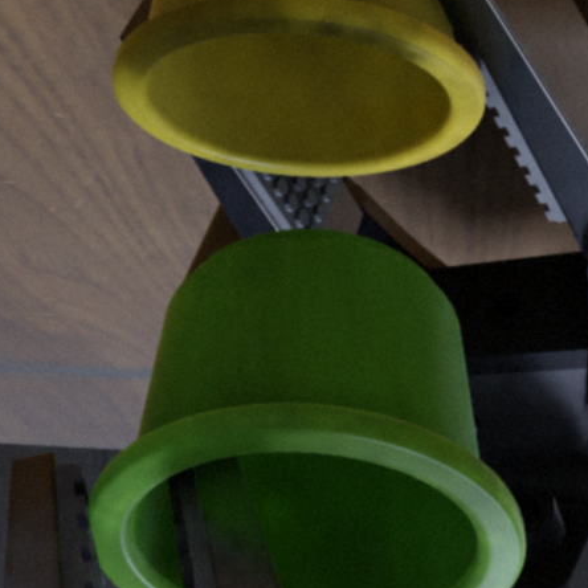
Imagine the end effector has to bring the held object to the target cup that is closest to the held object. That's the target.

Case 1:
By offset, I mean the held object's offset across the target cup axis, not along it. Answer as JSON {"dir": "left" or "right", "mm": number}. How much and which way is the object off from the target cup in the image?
{"dir": "right", "mm": 4}

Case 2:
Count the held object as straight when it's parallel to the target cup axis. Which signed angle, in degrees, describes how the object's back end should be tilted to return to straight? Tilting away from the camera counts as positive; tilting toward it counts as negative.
+24°
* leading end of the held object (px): [311, 318]
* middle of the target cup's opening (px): [295, 107]
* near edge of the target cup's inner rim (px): [297, 34]
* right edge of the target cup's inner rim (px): [450, 115]
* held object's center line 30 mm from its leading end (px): [304, 520]
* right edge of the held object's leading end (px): [445, 326]
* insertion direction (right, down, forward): [0.07, -0.90, 0.43]
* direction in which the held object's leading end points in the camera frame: [0.07, -0.65, 0.75]
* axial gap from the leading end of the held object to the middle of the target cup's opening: 32 mm
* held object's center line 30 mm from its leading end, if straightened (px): [300, 552]
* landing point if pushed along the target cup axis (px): [321, 108]
